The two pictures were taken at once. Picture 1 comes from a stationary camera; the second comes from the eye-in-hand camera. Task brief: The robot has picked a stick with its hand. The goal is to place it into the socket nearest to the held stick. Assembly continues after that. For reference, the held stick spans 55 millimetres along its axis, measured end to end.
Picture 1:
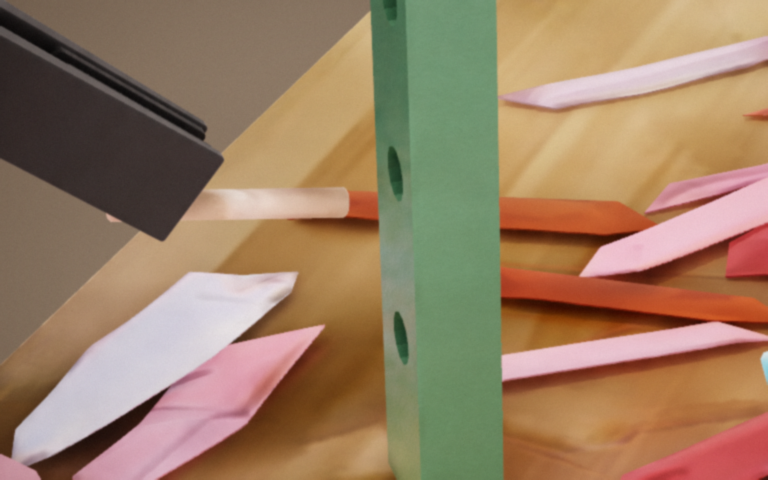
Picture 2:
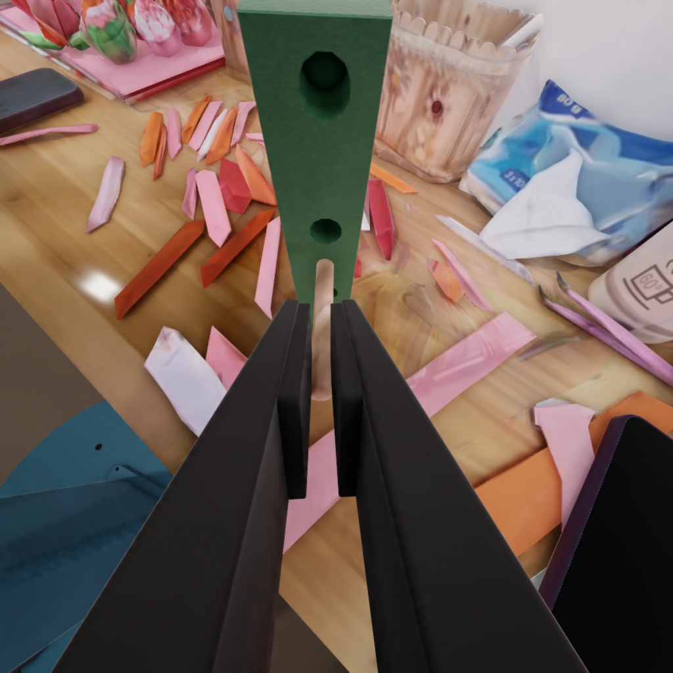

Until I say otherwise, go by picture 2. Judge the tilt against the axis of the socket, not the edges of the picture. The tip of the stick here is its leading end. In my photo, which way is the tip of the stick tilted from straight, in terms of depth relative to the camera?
Away from the camera
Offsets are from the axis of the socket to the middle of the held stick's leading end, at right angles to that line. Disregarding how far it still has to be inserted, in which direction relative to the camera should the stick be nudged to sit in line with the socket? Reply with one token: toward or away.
toward
